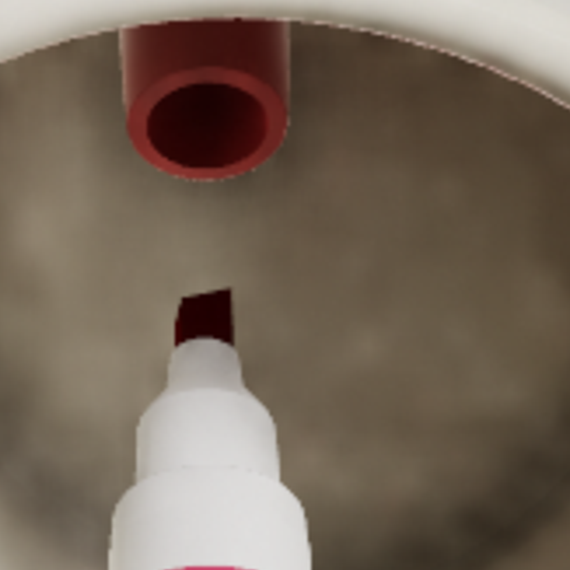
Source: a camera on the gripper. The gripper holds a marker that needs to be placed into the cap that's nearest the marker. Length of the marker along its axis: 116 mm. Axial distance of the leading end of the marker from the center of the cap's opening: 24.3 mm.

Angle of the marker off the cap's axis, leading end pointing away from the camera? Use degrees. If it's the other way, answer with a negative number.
2.0
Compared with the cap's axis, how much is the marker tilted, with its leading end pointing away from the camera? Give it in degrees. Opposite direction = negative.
2.0
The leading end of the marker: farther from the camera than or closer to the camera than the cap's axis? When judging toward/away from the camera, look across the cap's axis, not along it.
closer
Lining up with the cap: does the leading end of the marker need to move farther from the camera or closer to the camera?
farther
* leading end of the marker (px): [208, 298]
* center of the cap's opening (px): [207, 126]
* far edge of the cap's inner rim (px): [208, 169]
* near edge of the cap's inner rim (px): [205, 82]
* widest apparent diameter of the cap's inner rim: 122 px
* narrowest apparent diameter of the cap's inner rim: 86 px
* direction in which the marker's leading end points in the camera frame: [0.06, -0.72, 0.70]
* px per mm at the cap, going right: 9.9
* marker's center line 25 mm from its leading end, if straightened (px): [217, 531]
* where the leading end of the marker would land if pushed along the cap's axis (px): [202, 114]
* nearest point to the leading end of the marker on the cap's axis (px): [214, 311]
